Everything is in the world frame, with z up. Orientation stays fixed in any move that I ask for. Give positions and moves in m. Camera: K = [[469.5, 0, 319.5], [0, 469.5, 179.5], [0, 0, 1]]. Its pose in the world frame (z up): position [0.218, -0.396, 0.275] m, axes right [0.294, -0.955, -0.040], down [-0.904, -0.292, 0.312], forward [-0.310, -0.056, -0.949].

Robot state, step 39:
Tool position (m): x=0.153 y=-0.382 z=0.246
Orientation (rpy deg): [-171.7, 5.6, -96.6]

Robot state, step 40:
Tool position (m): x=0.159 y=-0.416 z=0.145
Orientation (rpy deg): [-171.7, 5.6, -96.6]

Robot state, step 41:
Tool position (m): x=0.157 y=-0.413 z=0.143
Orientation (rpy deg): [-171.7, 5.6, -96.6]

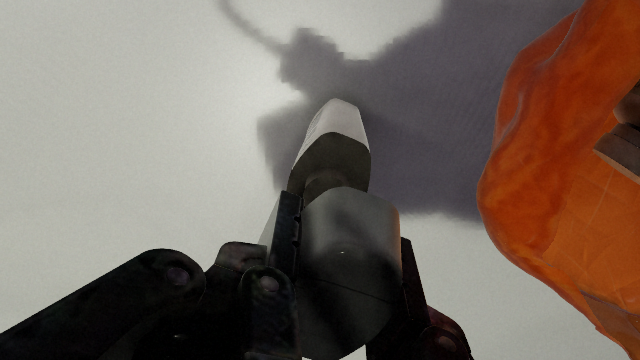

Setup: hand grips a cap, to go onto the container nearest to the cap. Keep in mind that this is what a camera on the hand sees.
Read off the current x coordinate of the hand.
0.157
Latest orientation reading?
[-171.7, 5.6, -96.6]
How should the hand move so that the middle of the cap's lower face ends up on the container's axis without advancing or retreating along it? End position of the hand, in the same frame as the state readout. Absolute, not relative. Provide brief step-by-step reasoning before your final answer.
Now at x=0.157 y=-0.413 z=0.143
Move by x=-0.001 y=0.004 z=0.000
x: 0.157 - 0.001 = 0.156
y: -0.413 + 0.004 = -0.409
z: 0.143 + 0.000 = 0.143
Final answer: x=0.156 y=-0.409 z=0.143
